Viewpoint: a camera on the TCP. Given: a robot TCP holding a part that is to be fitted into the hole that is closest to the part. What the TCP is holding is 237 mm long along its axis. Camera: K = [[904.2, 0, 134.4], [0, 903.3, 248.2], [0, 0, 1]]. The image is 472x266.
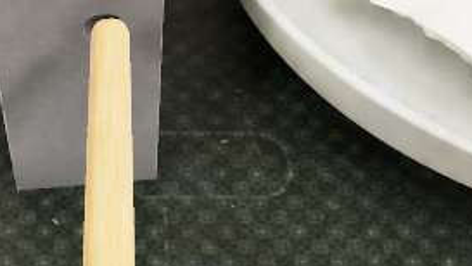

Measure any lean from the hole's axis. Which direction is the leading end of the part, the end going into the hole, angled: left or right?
right
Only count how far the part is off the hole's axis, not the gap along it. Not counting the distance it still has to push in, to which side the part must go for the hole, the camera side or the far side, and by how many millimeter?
To the far side, 4.3 mm.
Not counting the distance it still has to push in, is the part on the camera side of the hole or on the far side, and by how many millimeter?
On the camera side, 4.3 mm.
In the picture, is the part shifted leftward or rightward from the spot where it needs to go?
It's shifted rightward.
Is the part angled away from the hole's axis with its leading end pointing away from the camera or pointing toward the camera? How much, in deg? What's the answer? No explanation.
Away, 8.5°
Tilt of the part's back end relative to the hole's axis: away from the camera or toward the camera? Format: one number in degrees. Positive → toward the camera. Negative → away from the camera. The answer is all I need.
8.5
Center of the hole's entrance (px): (103,30)
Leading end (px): (110,30)
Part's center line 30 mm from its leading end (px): (109,184)
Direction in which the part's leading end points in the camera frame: [-0.01, -0.77, 0.64]
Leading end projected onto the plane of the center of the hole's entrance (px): (107,7)
